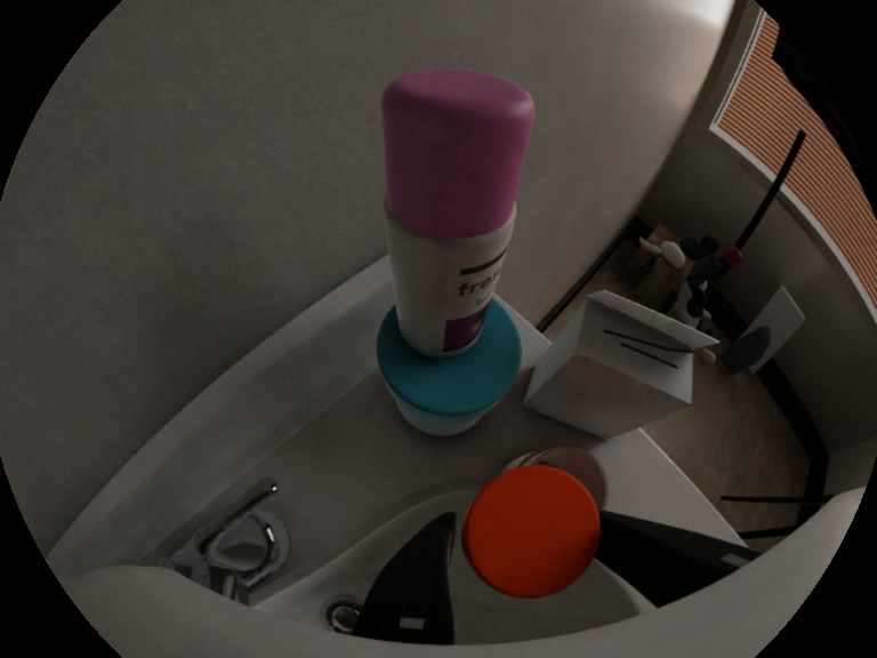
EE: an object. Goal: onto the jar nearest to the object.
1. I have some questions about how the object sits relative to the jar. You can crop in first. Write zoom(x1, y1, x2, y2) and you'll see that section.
zoom(330, 288, 700, 658)
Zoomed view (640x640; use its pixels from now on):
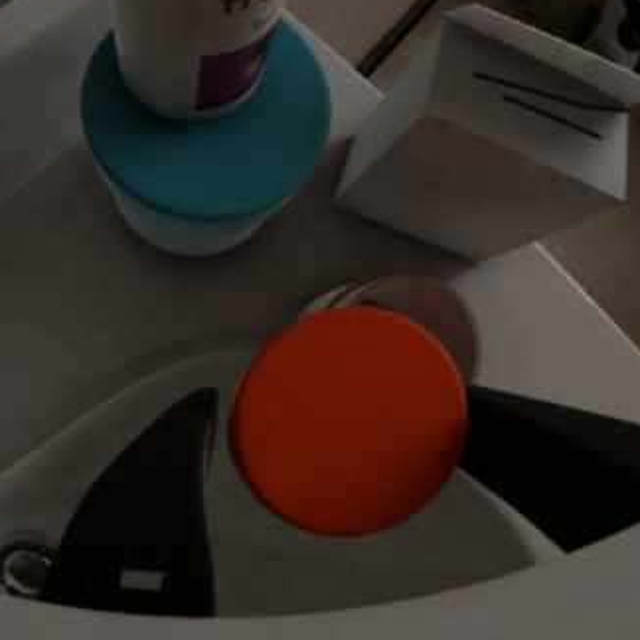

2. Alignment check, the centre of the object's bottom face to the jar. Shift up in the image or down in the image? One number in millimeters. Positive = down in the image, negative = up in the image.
-21.3

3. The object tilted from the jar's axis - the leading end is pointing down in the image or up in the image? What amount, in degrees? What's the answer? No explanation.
10° down

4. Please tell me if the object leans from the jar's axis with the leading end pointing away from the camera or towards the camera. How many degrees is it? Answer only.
5° away

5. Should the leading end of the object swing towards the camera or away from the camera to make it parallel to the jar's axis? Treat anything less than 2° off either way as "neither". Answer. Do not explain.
Towards

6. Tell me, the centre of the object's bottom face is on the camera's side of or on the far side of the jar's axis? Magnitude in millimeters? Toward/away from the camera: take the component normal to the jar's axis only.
22.2 mm to the camera's side
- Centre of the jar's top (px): (408, 357)
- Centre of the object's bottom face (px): (338, 424)
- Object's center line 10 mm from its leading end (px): (348, 422)
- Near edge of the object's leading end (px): (229, 404)
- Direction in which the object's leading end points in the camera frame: [0.00, 0.64, 0.77]
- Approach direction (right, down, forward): [-0.04, 0.48, 0.88]
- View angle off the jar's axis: 25°
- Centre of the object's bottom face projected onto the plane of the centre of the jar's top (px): (320, 417)
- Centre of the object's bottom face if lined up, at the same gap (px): (433, 356)
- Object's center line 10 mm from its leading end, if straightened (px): (350, 429)
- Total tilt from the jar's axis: 11°
